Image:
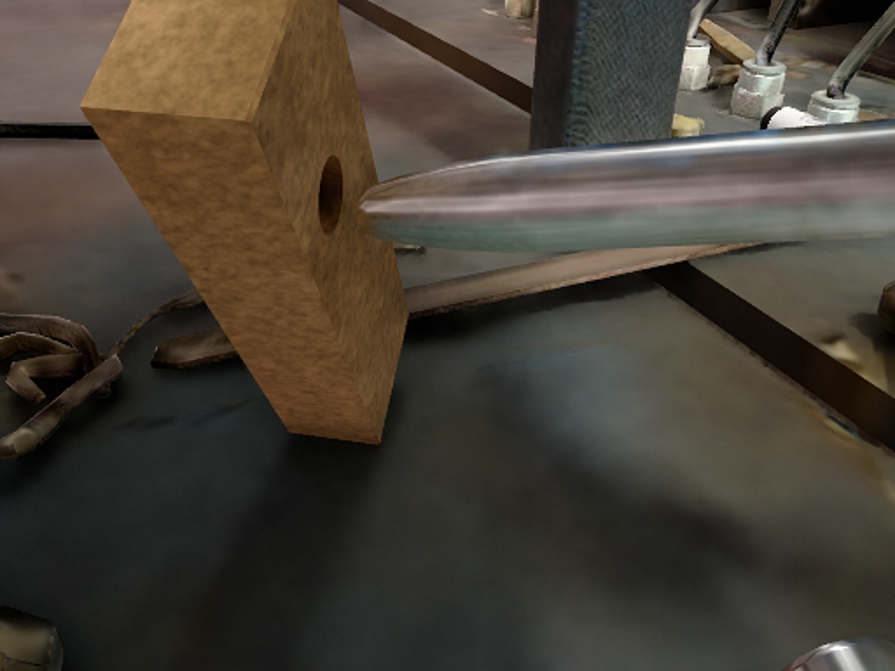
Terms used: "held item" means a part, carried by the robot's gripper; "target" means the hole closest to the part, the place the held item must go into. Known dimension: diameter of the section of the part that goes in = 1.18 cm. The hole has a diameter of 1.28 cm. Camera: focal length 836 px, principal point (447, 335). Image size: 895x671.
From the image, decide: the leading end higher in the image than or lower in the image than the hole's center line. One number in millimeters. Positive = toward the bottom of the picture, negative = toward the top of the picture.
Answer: +2.2
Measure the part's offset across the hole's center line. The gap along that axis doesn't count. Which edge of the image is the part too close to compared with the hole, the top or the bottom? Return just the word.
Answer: bottom
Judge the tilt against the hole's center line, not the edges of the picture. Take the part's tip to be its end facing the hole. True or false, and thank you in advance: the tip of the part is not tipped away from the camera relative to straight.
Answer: False
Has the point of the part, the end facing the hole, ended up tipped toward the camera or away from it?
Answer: Away from it
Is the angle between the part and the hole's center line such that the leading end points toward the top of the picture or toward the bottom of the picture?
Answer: down
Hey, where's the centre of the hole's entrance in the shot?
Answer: (331, 195)
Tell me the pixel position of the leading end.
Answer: (362, 212)
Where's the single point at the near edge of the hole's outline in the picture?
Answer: (318, 194)
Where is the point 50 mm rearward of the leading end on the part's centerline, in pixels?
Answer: (696, 194)
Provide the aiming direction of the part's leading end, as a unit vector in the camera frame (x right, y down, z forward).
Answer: [-0.93, 0.00, 0.37]
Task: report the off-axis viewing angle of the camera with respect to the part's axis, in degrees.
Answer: 63°
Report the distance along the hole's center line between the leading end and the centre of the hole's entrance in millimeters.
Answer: 6.2 mm
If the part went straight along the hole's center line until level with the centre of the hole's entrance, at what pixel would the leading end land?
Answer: (324, 208)
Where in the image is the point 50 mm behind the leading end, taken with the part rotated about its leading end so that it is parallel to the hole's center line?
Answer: (691, 245)
